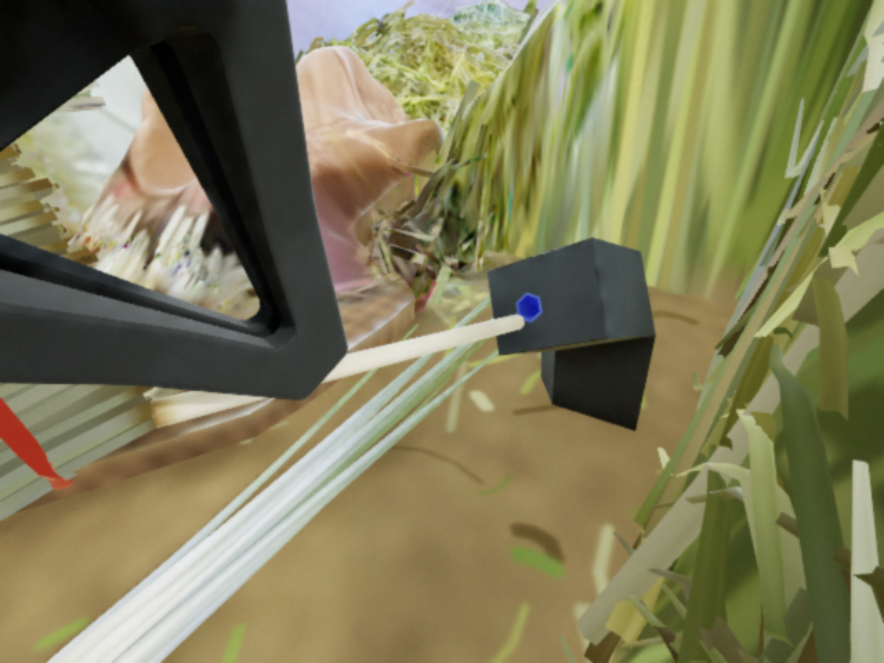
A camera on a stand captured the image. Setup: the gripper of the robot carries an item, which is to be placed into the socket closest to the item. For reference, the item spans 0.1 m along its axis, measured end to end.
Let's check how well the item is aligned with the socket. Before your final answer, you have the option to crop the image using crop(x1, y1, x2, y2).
crop(440, 250, 580, 390)
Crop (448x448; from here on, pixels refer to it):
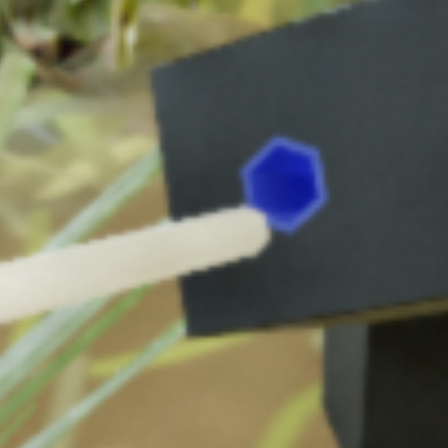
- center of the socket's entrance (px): (283, 184)
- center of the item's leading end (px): (250, 229)
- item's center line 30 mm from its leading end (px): (29, 286)
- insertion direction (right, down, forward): [0.69, -0.02, 0.72]
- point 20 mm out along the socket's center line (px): (158, 180)
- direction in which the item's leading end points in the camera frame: [0.73, -0.17, 0.66]
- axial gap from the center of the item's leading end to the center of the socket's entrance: 3.3 mm
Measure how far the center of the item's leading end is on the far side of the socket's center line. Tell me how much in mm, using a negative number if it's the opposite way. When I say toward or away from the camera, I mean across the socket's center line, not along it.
1.4
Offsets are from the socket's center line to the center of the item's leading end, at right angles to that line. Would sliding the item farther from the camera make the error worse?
Yes
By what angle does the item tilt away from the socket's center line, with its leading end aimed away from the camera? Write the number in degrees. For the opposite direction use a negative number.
-4
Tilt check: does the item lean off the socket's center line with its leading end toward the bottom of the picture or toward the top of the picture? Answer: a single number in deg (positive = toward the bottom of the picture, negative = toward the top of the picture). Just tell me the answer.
-9
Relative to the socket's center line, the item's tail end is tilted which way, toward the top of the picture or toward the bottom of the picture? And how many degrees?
down, 9°
